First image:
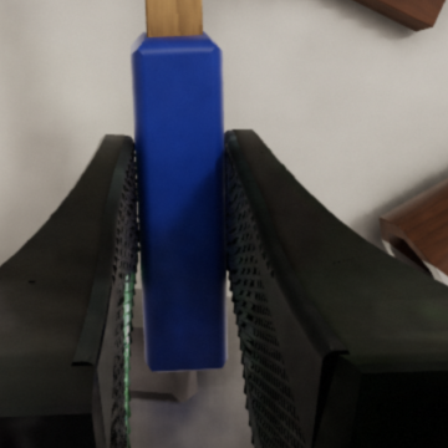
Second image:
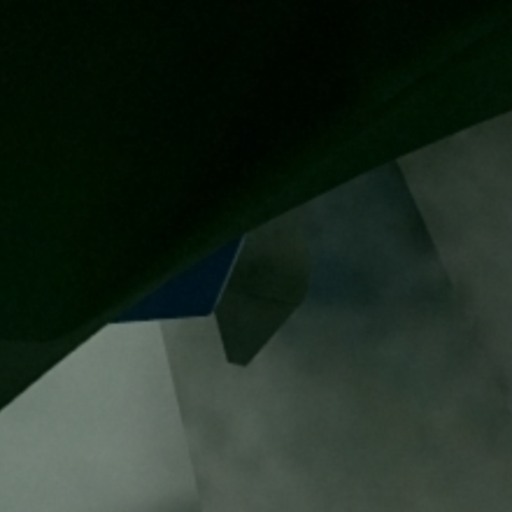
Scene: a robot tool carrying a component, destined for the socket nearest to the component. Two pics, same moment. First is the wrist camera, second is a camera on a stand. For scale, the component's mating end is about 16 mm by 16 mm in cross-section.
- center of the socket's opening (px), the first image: x=154, y=362
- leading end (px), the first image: x=184, y=352
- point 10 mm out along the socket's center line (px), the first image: x=159, y=326
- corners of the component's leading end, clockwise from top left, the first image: x=149, y=333, x=214, y=330, x=224, y=374, x=151, y=378
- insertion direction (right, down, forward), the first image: [-0.10, 0.90, 0.42]
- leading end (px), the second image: x=217, y=226
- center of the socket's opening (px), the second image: x=254, y=272
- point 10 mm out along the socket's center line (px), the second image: x=173, y=252
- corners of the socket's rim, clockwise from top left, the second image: x=277, y=161, x=319, y=281, x=232, y=381, x=201, y=265
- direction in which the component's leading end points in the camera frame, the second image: [0.84, -0.14, 0.53]
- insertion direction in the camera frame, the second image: [0.78, 0.10, 0.62]
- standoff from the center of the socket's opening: 3 mm
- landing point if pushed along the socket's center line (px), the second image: x=242, y=233
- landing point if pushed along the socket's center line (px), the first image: x=182, y=364

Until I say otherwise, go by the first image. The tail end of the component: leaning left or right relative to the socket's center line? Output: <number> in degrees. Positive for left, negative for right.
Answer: 10

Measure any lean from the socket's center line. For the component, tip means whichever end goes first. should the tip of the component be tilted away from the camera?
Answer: yes

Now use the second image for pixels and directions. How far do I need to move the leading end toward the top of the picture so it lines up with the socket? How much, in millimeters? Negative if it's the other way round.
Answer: -4

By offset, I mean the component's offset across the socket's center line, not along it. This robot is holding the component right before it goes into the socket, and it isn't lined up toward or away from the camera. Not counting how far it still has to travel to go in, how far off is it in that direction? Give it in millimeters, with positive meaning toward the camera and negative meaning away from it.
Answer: -5 mm

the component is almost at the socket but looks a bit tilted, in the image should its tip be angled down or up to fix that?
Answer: its tip should be angled down.
